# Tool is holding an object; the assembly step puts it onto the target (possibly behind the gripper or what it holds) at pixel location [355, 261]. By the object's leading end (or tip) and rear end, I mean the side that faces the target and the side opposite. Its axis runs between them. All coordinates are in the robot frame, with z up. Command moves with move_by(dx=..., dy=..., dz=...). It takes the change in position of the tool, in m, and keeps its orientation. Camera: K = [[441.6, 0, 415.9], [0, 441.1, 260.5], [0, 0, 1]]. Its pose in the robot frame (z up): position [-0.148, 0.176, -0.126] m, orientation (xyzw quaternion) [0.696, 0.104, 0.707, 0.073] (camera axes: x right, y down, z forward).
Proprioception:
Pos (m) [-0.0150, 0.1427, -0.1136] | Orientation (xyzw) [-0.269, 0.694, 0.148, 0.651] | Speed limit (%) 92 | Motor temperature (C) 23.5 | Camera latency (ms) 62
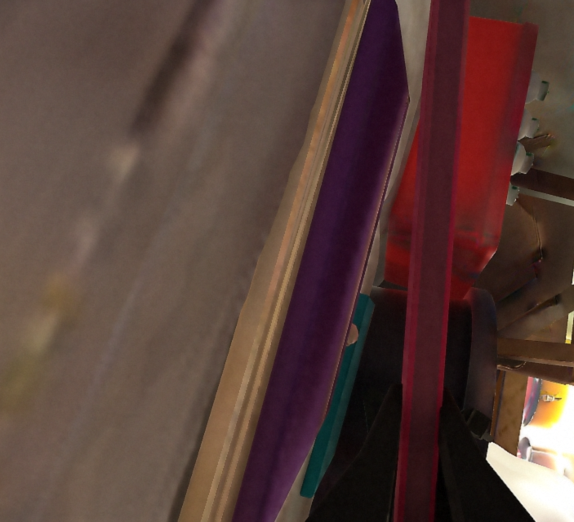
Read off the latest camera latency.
62 ms
